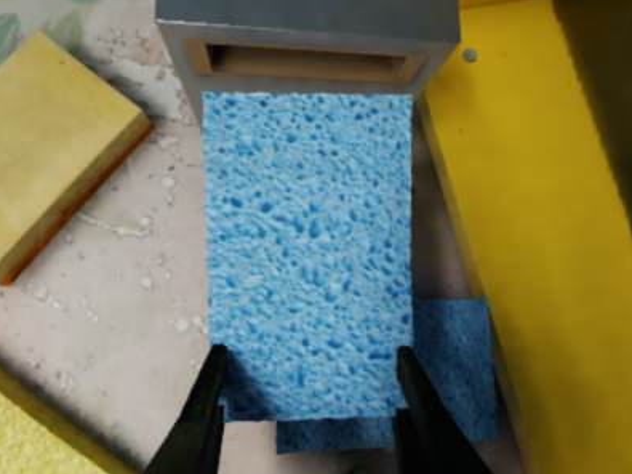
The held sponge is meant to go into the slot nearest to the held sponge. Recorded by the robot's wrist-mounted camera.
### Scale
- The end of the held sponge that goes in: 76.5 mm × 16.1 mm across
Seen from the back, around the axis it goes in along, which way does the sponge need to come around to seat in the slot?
Clockwise
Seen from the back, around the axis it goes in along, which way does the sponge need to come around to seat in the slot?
Clockwise
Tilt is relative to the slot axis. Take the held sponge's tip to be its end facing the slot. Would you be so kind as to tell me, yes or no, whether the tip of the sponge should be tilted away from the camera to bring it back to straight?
Yes
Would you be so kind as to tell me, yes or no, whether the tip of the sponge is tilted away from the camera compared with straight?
No
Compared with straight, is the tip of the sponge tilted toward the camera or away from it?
The tip is tilted 8.9° toward the camera.
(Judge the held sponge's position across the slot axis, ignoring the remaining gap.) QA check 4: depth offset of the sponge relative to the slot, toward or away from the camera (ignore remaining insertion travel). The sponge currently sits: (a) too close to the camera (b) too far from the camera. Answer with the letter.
a
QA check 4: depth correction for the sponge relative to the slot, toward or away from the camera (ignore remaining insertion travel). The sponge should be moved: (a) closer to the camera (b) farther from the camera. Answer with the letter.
b
